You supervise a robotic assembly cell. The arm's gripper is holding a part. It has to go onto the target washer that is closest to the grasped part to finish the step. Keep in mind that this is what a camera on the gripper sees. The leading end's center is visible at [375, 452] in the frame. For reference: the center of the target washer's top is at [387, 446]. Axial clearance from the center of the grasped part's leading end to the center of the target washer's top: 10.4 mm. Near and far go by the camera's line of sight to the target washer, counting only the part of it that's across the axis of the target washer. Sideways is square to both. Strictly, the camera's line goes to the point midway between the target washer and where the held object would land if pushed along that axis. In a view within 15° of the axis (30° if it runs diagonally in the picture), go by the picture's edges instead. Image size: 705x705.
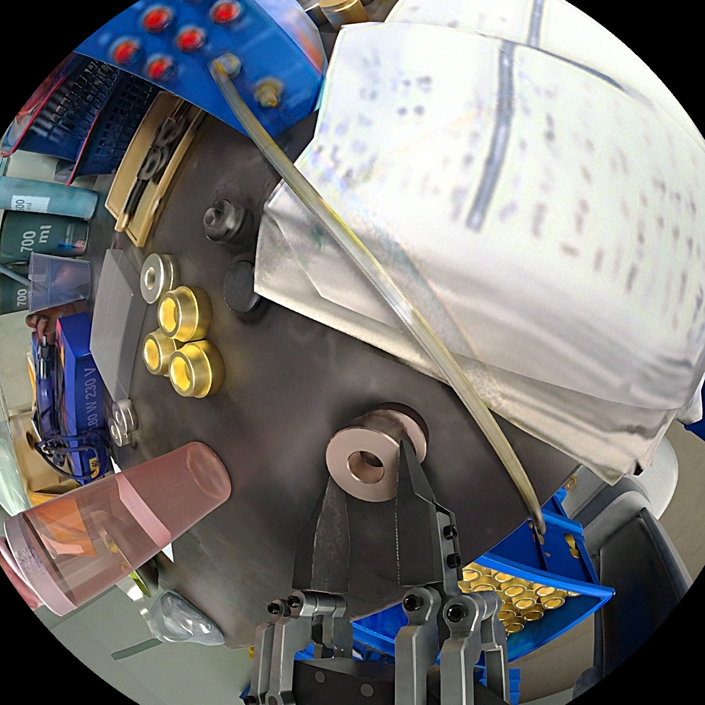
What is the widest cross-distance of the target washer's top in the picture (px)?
78
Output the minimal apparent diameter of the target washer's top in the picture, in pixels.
67
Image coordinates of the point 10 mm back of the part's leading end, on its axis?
[368, 463]
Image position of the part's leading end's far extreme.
[359, 479]
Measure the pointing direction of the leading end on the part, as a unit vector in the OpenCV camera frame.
[0.40, -0.18, 0.90]
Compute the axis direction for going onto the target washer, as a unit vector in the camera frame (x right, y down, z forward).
[0.36, -0.15, 0.92]
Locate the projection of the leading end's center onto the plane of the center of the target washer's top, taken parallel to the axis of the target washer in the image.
[381, 443]
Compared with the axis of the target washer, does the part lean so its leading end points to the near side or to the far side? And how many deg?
3° to the near side
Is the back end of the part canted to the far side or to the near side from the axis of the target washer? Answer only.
far side
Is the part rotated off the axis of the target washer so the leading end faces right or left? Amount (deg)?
1° right
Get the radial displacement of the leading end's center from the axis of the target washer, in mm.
3.2
